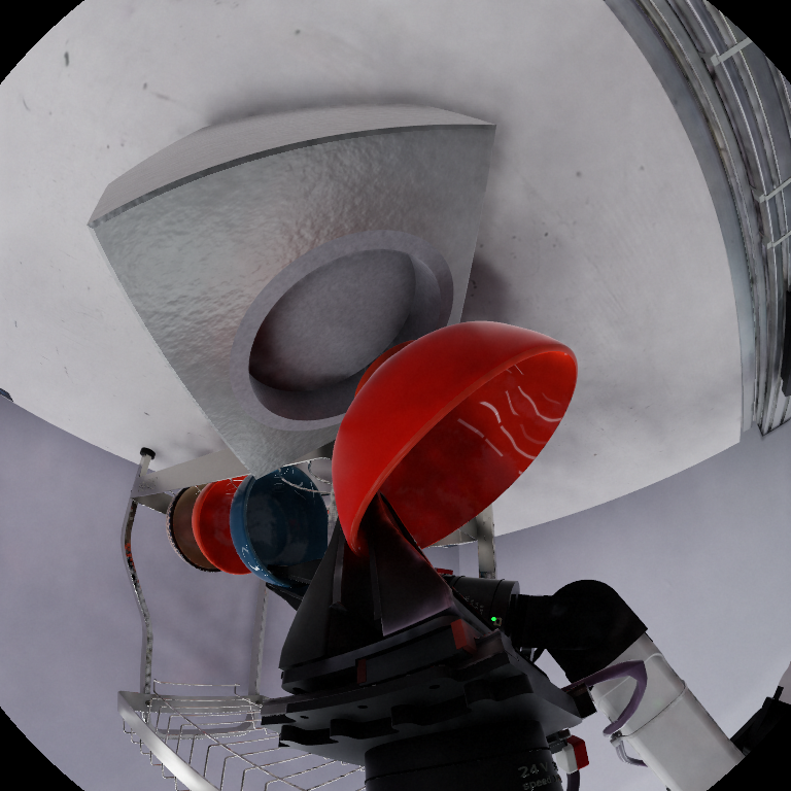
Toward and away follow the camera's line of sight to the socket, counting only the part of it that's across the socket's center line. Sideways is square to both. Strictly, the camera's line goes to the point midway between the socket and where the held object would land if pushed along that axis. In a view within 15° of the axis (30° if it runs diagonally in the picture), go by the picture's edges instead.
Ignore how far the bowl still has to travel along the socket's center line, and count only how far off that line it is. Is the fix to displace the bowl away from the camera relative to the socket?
No
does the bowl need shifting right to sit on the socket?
no
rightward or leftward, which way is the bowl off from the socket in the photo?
rightward
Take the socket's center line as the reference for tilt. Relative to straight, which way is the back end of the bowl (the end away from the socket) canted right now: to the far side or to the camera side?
Camera side
